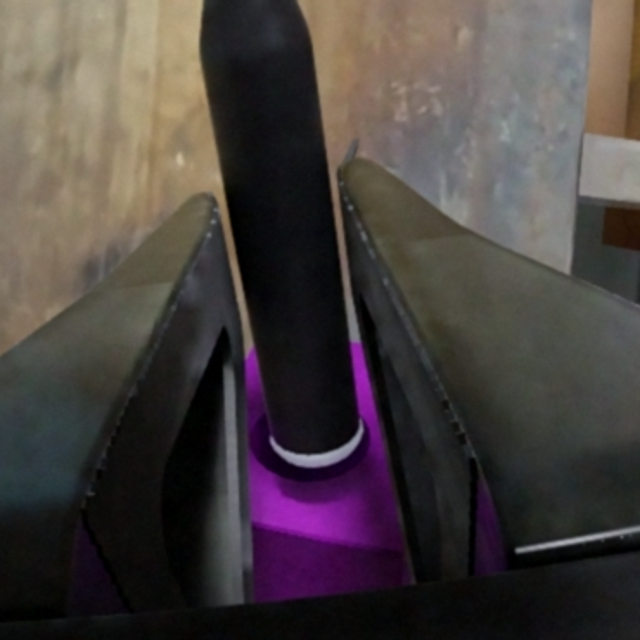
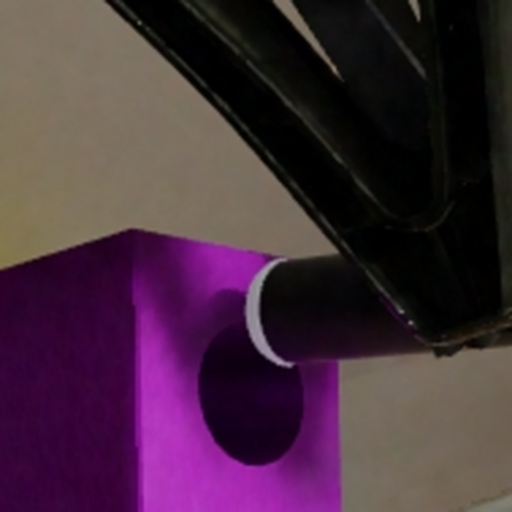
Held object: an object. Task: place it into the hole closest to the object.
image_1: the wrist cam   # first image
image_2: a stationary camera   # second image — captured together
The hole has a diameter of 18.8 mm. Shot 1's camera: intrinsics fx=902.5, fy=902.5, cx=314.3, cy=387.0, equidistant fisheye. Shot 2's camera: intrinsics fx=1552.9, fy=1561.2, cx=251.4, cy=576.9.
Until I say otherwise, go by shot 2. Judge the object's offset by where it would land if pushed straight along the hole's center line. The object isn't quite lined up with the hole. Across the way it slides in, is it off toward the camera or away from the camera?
toward
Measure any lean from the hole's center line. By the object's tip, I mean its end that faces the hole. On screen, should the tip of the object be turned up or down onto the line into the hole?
down
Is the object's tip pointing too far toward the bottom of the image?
No
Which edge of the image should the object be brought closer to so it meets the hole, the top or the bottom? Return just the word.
bottom
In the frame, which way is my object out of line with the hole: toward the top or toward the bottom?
top
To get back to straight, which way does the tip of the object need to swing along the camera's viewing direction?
Away from the camera
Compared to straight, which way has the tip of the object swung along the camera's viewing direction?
Toward the camera
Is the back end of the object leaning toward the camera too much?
No
